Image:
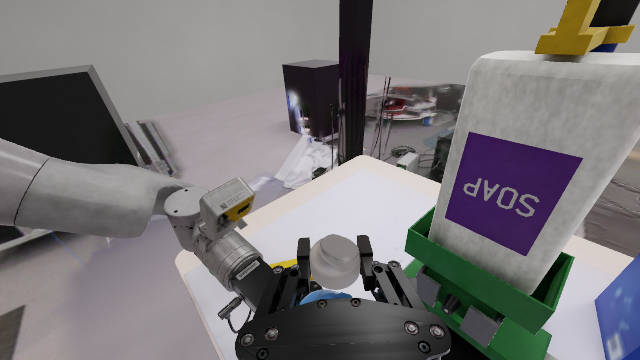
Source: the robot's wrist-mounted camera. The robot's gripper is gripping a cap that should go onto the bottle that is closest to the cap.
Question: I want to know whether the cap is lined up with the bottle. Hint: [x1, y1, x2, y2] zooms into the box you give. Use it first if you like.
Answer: [280, 220, 400, 340]
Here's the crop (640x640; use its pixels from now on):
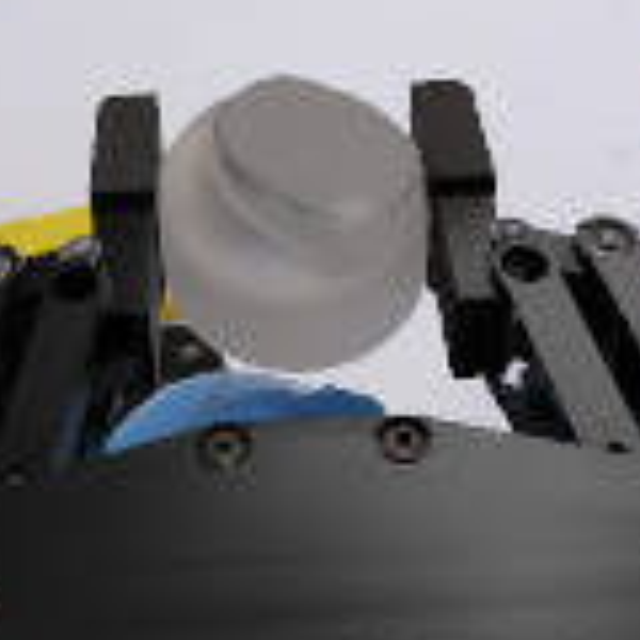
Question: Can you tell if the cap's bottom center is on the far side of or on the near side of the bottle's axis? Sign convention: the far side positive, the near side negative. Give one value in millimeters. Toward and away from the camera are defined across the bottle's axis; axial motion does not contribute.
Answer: 8.0
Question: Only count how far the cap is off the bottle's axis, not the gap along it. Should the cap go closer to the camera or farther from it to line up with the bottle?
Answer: Closer
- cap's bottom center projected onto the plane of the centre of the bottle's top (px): (299, 391)
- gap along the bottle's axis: 29.6 mm
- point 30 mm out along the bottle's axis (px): (334, 306)
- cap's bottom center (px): (294, 253)
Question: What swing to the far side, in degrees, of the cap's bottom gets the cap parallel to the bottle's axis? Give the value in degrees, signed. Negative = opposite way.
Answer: -1
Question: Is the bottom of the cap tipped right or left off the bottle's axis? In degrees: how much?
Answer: 0°
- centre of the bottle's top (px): (336, 446)
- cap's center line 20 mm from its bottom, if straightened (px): (290, 144)
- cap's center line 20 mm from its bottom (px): (290, 146)
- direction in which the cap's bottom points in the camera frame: [0.06, 0.84, 0.55]
